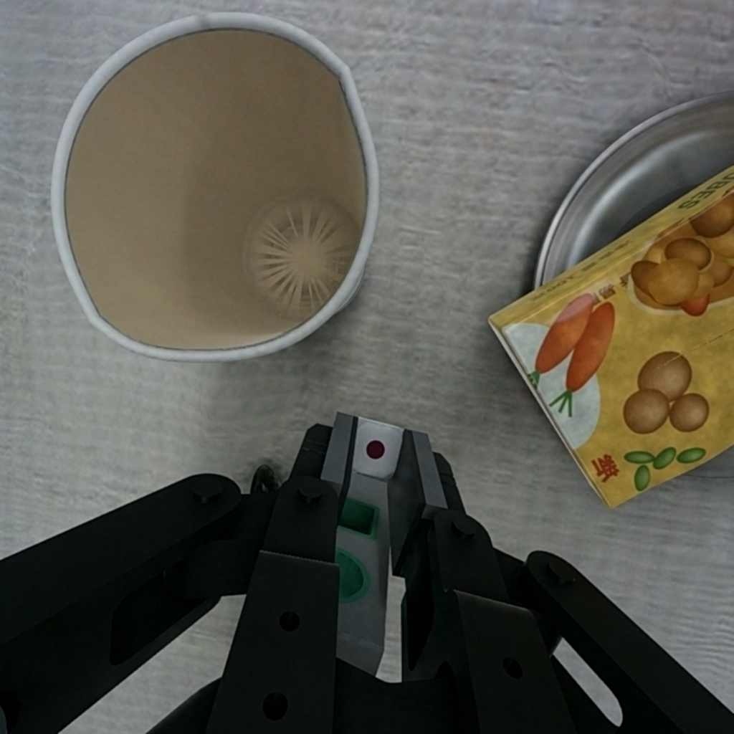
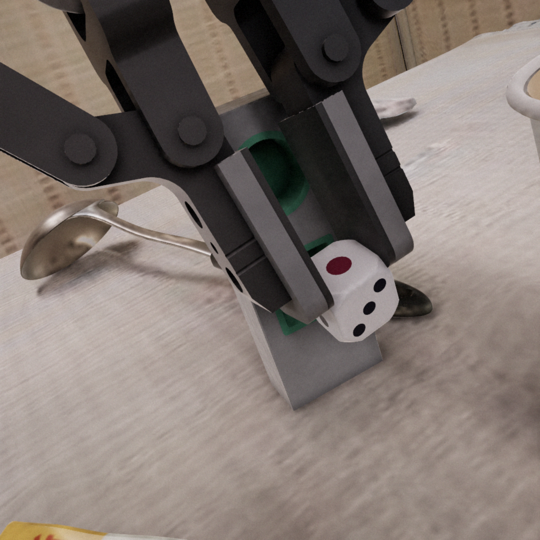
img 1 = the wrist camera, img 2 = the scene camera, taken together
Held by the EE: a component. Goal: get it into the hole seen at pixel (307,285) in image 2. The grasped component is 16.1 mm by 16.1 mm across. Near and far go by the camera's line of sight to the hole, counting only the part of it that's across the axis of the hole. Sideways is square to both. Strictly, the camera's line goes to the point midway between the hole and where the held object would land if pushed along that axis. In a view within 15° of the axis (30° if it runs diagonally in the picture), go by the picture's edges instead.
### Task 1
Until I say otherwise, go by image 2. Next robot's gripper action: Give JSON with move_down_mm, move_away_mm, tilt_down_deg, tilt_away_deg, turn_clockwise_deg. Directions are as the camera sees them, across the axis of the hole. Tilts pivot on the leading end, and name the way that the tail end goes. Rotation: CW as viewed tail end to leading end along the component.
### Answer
{"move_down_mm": 5.1, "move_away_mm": 10.7, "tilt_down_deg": -5, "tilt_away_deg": -13, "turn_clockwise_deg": 8}
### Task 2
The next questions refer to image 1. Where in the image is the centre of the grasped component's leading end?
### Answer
(366, 470)
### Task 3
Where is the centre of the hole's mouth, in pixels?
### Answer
(347, 512)
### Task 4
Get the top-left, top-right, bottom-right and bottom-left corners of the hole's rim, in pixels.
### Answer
(326, 492), (374, 508), (370, 536), (315, 517)
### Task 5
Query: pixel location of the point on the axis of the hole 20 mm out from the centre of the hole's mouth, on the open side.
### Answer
(362, 462)
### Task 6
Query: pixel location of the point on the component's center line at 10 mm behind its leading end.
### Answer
(373, 440)
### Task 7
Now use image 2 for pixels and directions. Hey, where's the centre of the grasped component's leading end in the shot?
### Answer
(327, 274)
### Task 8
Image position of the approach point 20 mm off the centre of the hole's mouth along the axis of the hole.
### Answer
(342, 309)
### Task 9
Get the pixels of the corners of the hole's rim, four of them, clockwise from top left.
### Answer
(267, 270), (327, 241), (345, 298), (288, 328)
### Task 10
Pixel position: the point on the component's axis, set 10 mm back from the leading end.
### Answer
(352, 294)
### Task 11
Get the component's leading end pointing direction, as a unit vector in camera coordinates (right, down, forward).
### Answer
[-0.49, -0.45, 0.75]
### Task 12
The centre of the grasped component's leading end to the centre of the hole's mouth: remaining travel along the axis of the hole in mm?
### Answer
22.0 mm
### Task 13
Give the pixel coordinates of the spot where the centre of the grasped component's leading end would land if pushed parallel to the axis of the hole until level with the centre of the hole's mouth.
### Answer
(290, 251)
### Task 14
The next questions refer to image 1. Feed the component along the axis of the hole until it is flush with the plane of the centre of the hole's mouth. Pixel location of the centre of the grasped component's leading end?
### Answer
(347, 531)
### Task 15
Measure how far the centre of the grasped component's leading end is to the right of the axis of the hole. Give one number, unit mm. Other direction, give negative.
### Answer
2.0
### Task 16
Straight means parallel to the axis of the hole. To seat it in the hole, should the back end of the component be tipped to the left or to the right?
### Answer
right
